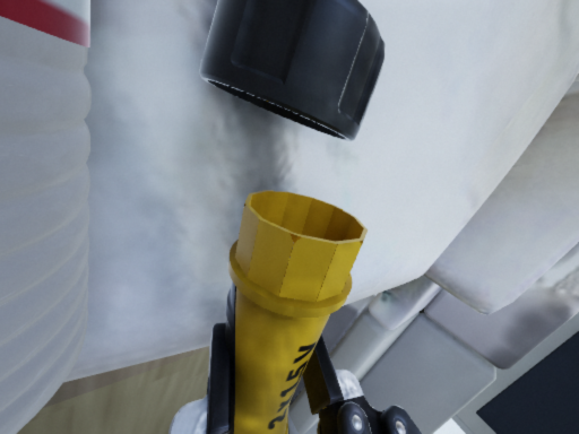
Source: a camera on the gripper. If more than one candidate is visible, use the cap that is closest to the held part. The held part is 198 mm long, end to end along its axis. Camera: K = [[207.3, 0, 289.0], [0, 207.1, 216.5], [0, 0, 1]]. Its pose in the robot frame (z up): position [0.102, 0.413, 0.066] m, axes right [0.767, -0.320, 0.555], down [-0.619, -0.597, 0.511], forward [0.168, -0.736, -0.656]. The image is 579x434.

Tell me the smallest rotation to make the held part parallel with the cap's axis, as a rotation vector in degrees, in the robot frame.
[3, -4, -5]
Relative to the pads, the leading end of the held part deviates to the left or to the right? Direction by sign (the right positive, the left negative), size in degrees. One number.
0
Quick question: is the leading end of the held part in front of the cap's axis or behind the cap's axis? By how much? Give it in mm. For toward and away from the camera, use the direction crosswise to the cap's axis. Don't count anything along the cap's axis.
Hard to tell from this view: somewhere between 7 mm in front and 4 mm behind. I'd look again from closer, or from another side.
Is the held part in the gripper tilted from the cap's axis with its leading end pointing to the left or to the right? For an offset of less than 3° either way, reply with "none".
Left
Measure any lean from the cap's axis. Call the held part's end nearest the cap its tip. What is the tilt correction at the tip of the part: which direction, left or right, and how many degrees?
Right, 7°
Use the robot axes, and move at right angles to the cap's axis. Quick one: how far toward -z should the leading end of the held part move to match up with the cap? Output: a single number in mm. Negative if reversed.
17
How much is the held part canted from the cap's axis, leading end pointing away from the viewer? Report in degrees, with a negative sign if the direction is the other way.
1
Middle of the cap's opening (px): (281, 113)
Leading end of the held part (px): (306, 211)
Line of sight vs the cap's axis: 87°
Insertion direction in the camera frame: [0.35, -0.86, -0.36]
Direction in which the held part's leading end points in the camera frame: [0.24, -0.90, -0.36]
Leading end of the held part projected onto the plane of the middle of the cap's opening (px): (339, 136)
